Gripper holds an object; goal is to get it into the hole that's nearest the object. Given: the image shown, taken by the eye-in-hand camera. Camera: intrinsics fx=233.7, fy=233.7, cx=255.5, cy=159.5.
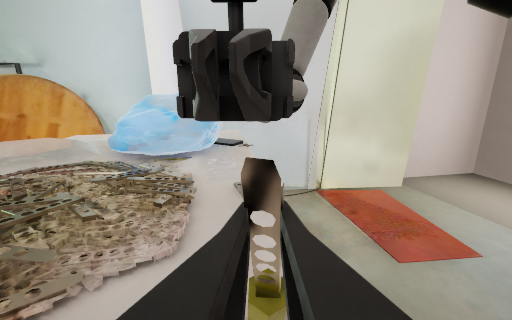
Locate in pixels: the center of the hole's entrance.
(268, 290)

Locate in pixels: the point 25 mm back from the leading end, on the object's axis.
(267, 268)

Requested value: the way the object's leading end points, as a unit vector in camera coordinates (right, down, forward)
[0.05, 0.78, 0.63]

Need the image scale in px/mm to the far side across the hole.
1.5

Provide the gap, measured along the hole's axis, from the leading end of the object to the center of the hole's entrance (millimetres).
3.5

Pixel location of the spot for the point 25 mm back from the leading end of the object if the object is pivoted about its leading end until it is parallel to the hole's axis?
(270, 268)

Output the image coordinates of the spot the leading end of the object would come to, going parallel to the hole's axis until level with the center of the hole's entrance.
(268, 287)

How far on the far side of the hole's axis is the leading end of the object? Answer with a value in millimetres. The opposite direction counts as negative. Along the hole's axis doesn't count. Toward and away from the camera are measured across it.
1.8

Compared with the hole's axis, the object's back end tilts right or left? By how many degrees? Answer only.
5° left

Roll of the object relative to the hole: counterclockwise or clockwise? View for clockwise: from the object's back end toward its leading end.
Clockwise

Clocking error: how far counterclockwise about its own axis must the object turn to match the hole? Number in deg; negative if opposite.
12

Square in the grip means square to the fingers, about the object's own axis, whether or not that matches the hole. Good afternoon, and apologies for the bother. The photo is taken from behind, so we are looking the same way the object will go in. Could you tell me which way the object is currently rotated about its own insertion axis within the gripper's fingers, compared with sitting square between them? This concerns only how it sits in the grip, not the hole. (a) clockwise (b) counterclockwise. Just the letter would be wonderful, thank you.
a

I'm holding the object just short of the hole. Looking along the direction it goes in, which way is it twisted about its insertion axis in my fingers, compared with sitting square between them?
Clockwise
